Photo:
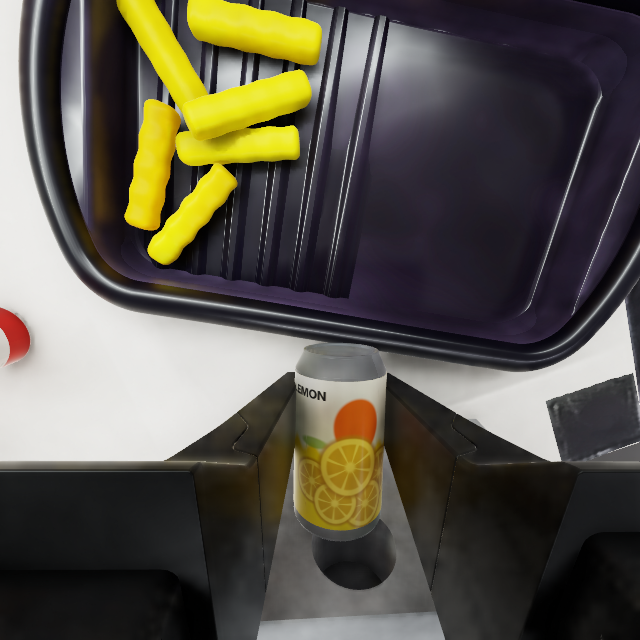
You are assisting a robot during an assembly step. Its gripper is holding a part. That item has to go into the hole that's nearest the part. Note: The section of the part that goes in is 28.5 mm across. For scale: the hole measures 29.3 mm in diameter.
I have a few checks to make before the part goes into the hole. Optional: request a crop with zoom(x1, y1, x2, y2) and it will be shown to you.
zoom(170, 290, 520, 640)
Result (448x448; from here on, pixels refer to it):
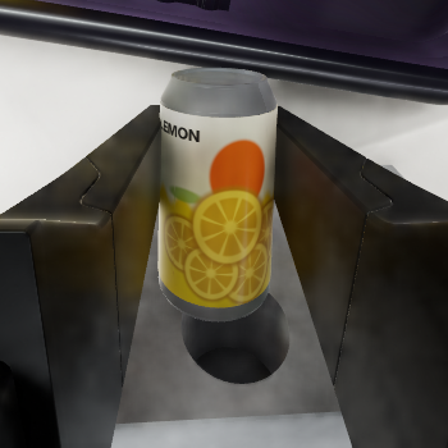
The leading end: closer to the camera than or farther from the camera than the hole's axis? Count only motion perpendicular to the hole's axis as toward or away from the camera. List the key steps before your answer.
Leading end at x=213, y=279, hole at x=234, y=323
Gap along the axis ≈ 16.7 mm
Pushed straight in, it lands at x=212, y=330
Its miss has a component of 9.1 px closer to the camera
Scale that way ≈ 3.59 px/mm
Offset = 9.1 / 3.59 = 2.5 mm
Answer: Closer
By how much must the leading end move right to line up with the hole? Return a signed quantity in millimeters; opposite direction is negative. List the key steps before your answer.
Leading end at x=213, y=279, hole at x=234, y=323
Gap along the axis ≈ 16.7 mm
Pushed straight in, it lands at x=212, y=330
Its miss has a component of 22.2 px left
Scale that way ≈ 3.77 px/mm
Offset = 22.2 / 3.77 = 5.9 mm
Answer: 5.9
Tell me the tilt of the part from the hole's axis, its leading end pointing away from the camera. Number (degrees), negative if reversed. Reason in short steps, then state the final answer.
Leading end at x=213, y=279
50 mm back along its center line: x=218, y=86
If it were straight, that would be at x=218, y=97
The difference has a component of 14.4 px farther from the camera
At about 1.67 px/mm, that's 14.4 / 1.67 = 8.6 mm
Its tail end leans asin(8.6 / 50) = 10° that way, so its leading end points closer to the camera
Answer: -10
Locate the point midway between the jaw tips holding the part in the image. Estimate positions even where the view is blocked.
x=209, y=123
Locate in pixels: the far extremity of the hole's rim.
x=235, y=278
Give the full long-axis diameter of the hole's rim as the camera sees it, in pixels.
114
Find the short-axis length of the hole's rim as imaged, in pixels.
101
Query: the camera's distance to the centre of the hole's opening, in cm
13.2 cm
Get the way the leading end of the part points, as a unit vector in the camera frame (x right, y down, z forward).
[-0.02, 1.00, 0.09]
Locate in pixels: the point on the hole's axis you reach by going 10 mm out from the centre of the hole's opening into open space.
x=236, y=294
